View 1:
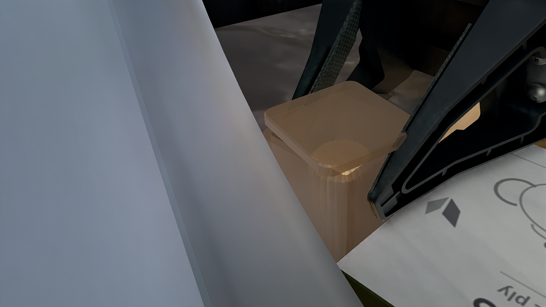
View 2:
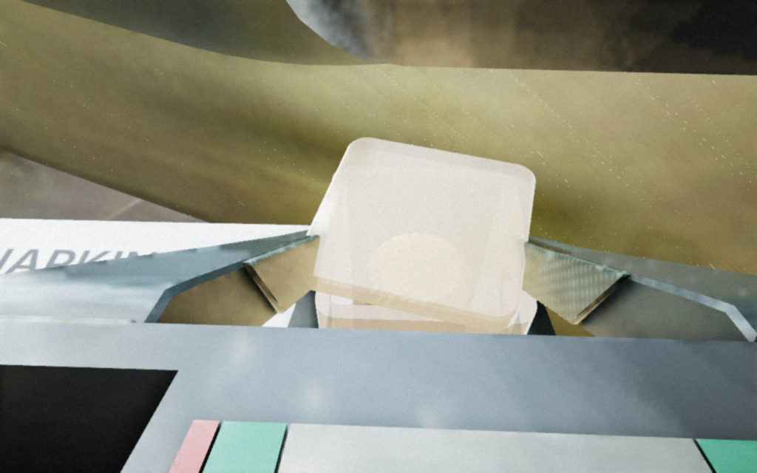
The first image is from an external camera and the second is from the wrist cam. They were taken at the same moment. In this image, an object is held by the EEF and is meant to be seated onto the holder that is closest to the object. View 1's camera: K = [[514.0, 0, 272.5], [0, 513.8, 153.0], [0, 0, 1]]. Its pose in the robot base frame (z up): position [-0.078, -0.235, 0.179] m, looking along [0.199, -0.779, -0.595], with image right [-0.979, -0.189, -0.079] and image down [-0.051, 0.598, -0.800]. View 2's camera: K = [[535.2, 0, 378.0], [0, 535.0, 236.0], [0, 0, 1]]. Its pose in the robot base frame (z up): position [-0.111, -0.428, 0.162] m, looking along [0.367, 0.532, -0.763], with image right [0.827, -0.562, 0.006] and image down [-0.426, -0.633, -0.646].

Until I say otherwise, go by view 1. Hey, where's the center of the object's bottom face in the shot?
(340, 127)
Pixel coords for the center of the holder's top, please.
(340, 131)
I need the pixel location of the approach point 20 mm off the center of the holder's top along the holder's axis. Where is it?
(340, 77)
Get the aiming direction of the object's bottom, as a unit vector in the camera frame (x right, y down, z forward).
[0.07, 0.80, 0.59]
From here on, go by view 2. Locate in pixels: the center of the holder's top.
(424, 235)
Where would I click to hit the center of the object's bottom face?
(422, 227)
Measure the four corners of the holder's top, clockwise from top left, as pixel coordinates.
(332, 164), (514, 170), (542, 325), (311, 317)
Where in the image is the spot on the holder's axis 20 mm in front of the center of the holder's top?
(433, 158)
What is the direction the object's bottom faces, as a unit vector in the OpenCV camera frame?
[-0.01, 0.64, 0.77]
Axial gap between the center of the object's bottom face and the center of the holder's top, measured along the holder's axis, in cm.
0.18 cm
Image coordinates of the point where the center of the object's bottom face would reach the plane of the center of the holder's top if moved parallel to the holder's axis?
(421, 233)
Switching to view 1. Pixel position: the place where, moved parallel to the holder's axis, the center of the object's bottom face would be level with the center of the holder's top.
(340, 132)
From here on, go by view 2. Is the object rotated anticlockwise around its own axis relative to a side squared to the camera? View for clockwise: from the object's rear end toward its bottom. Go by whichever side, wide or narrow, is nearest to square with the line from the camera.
no
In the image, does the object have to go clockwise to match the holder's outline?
No.
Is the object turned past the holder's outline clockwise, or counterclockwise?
clockwise
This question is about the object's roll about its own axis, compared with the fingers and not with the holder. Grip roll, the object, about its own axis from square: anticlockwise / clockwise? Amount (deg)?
13° clockwise
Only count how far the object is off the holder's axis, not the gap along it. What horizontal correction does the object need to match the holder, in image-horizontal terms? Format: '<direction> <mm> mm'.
right 0.7 mm
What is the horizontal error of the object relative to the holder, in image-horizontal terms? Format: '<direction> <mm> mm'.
left 0.7 mm
